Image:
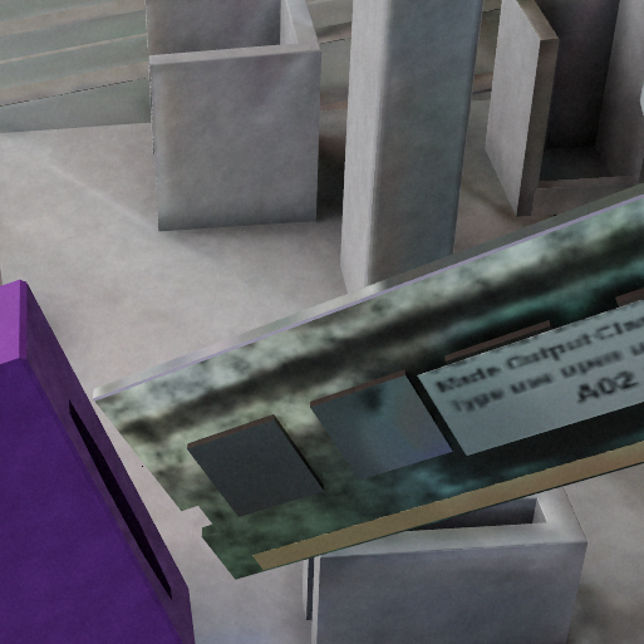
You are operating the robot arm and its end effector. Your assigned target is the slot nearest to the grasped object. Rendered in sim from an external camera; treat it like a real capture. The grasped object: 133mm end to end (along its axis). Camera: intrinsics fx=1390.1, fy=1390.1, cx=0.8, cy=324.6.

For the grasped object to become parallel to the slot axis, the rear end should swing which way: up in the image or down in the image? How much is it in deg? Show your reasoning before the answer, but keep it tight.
Leading end at x=167, y=488
50 mm back along its center line: x=638, y=334
If it were straight, that would be at x=639, y=347
The difference has a component of 11.6 px up in the image
At about 10.49 px/mm, that's 11.6 / 10.49 = 1.1 mm
Its rear end leans asin(1.1 / 50) = 1° that way, so its leading end points down in the image
Final answer: 1 deg down

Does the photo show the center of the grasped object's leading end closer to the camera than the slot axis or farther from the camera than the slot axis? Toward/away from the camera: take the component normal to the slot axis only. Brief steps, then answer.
Leading end at x=167, y=488, slot at x=123, y=505
Gap along the axis ≈ 7.0 mm
Pushed straight in, it lands at x=107, y=506
Its miss has a component of 15.0 px closer to the camera
Scale that way ≈ 1.95 px/mm
Offset = 15.0 / 1.95 = 7.7 mm
Final answer: Closer

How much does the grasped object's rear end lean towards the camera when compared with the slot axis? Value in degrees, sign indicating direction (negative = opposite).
+13

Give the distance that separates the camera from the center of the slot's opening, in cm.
16.3 cm

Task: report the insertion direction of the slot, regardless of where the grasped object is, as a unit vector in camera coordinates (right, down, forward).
[-0.91, 0.31, 0.26]

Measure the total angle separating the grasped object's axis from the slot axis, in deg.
13
